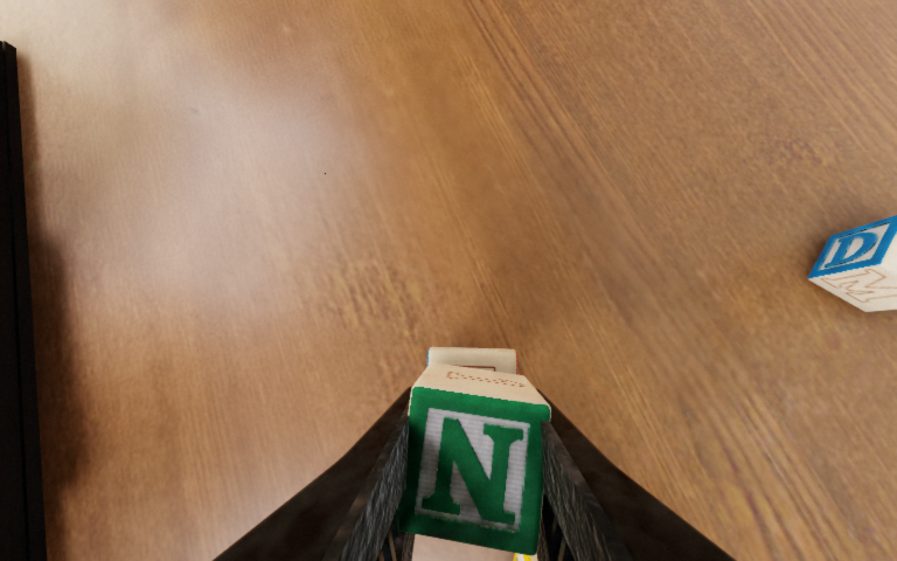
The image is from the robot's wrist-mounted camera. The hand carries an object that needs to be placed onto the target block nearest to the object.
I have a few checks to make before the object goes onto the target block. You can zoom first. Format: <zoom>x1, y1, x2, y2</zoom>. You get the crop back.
<zoom>290, 250, 560, 520</zoom>
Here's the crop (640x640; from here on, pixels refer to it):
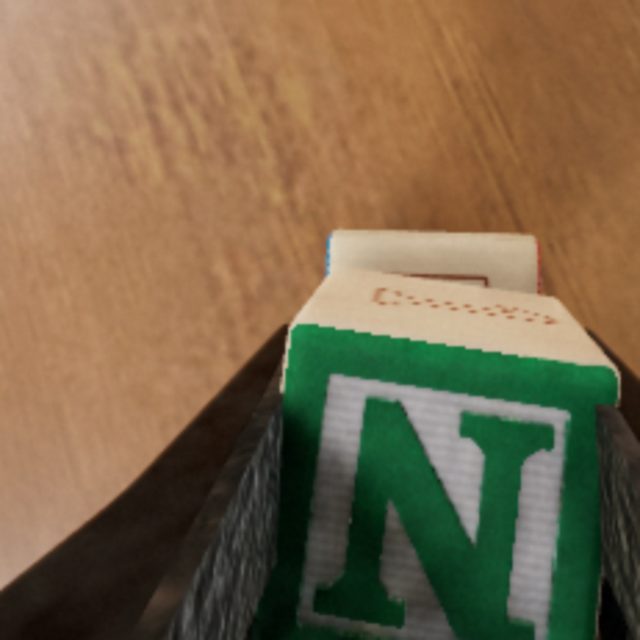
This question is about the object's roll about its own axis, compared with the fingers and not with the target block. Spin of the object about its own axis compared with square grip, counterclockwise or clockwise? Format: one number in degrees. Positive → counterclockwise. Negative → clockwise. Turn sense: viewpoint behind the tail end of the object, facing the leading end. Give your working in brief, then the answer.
Across its leading end, its midline runs from (315, 380) to (550, 417)
Square in the fingers, that would run from (314, 396) to (550, 401)
So it's rolled about 7° clockwise
So: -7
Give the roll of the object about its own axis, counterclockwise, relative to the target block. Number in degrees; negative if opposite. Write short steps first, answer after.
Across its leading end, its midline runs from (315, 380) to (550, 417)
Matched to the target block, that would run from (314, 394) to (550, 403)
So it's rolled about 6° clockwise
So: -6
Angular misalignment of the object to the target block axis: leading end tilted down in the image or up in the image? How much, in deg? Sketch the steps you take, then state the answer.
Leading end at (431, 398)
30 mm back along its center line: (433, 518)
If it were straight, that would be at (434, 474)
The difference has a component of 44.6 px down in the image
At about 12.6 px/mm, that's 44.6 / 12.6 = 3.5 mm
Its tail end leans asin(3.5 / 30) = 7° that way, so its leading end points up in the image
So: Up, 7°
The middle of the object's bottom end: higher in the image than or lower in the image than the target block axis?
Lower
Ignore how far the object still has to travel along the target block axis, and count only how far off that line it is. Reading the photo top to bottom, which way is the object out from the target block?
Toward the bottom
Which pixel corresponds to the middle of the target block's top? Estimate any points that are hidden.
(431, 345)
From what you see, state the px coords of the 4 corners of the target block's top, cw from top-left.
(325, 229), (540, 235), (546, 471), (316, 460)
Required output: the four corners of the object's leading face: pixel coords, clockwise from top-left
(331, 263), (562, 296), (537, 542), (299, 501)
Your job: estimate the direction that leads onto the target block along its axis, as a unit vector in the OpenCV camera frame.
[0.07, 0.22, 0.97]
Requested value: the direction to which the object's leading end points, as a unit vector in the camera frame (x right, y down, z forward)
[0.07, 0.10, 0.99]
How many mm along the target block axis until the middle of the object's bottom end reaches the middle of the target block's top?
Hard to tell when looking along the axis: about 0 to 9 mm. A look from the side would settle it.
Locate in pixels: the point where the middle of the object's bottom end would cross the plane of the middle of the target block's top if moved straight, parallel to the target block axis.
(431, 391)
